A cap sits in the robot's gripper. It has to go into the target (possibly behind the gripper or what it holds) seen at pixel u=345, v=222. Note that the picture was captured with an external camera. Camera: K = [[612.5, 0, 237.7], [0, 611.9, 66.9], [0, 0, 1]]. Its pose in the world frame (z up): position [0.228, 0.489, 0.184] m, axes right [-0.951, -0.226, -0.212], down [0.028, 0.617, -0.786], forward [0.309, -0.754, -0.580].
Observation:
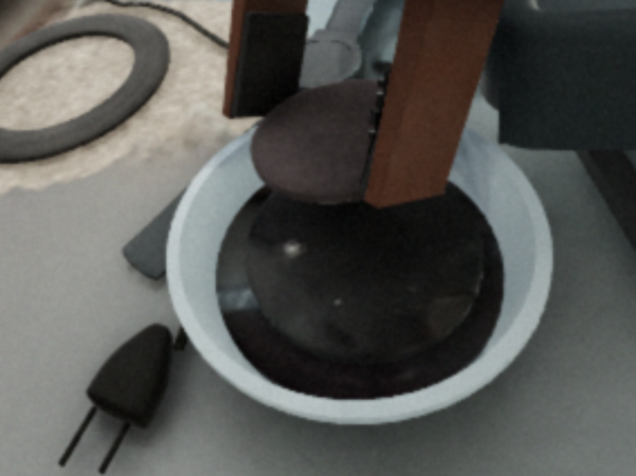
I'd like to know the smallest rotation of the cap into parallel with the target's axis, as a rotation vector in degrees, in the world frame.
[-6, -5, 0]
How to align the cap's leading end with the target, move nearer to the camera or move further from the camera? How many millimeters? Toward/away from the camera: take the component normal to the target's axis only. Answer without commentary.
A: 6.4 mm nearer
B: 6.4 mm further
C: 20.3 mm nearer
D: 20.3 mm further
C
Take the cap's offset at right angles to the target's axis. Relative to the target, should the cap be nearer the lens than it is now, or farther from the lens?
Nearer
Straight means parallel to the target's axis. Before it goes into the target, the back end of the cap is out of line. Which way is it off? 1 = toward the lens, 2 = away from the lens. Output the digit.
2
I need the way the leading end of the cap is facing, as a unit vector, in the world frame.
[-0.08, 0.11, -0.99]
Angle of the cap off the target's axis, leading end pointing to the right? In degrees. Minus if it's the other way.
3.3
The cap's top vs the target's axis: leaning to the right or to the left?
left
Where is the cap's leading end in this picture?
(342, 140)
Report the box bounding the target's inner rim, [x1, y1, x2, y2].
[179, 108, 535, 400]
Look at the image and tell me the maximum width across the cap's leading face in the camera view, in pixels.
188 px
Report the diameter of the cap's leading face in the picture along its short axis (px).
113 px
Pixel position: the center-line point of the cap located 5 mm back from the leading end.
(339, 128)
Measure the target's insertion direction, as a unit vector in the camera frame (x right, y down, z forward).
[0.21, 0.79, 0.58]
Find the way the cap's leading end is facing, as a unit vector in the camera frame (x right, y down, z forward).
[0.26, 0.84, 0.47]
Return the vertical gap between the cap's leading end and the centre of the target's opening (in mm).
14.3 mm
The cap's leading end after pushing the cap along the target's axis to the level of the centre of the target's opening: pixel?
(347, 171)
